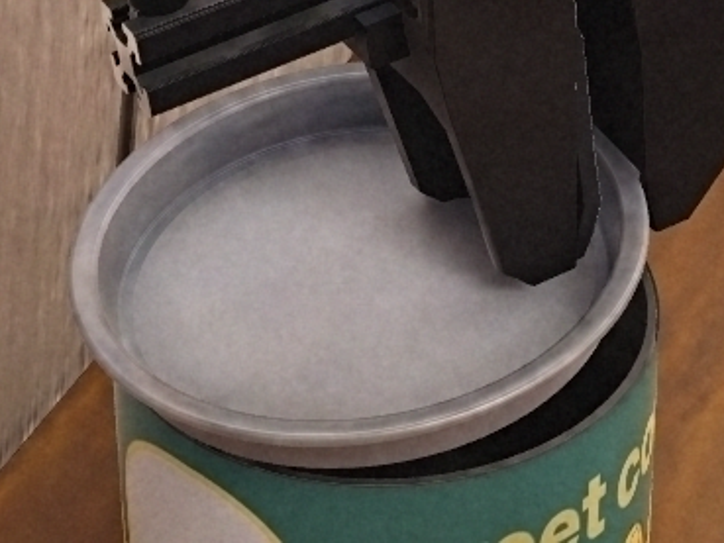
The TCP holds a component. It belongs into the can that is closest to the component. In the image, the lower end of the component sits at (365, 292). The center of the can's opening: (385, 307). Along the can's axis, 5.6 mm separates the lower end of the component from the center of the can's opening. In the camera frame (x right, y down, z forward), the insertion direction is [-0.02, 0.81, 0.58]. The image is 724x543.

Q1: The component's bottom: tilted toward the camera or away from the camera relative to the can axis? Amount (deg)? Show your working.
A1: Bottom at (365, 292)
10 mm back along its center line: (355, 226)
If it were straight, that would be at (364, 224)
The difference has a component of 1.8 px toward the camera
At about 5.38 px/mm, that's 1.8 / 5.38 = 0.3 mm
Its upper end leans asin(0.3 / 10) = 2° that way, so its bottom points away from the camera
Answer: Away, 2°
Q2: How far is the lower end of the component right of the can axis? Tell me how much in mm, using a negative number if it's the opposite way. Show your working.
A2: Bottom at (365, 292), can at (385, 307)
Gap along the axis ≈ 5.6 mm
Pushed straight in, it lands at (366, 329)
Its miss has a component of 19.6 px left
Scale that way ≈ 8.51 px/mm
Offset = 19.6 / 8.51 = 2.3 mm
Answer: -2.3
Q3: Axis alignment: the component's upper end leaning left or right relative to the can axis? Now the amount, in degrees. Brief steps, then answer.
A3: Bottom at (365, 292)
10 mm back along its center line: (355, 226)
If it were straight, that would be at (364, 224)
The difference has a component of 8.7 px left
At about 8.74 px/mm, that's 8.7 / 8.74 = 1.0 mm
Its upper end leans asin(1.0 / 10) = 6° that way, so its bottom points right
Answer: Left, 6°
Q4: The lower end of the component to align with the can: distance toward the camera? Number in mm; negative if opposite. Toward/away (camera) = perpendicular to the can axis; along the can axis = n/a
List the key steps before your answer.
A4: Bottom at (365, 292), can at (385, 307)
Gap along the axis ≈ 5.6 mm
Pushed straight in, it lands at (366, 329)
Its miss has a component of 21.7 px toward the camera
Scale that way ≈ 5.42 px/mm
Offset = 21.7 / 5.42 = 4.0 mm
Answer: -4.0
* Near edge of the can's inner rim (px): (388, 485)
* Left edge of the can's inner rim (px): (120, 311)
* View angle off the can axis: 51°
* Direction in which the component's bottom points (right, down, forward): [0.08, 0.79, 0.61]
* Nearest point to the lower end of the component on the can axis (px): (384, 270)
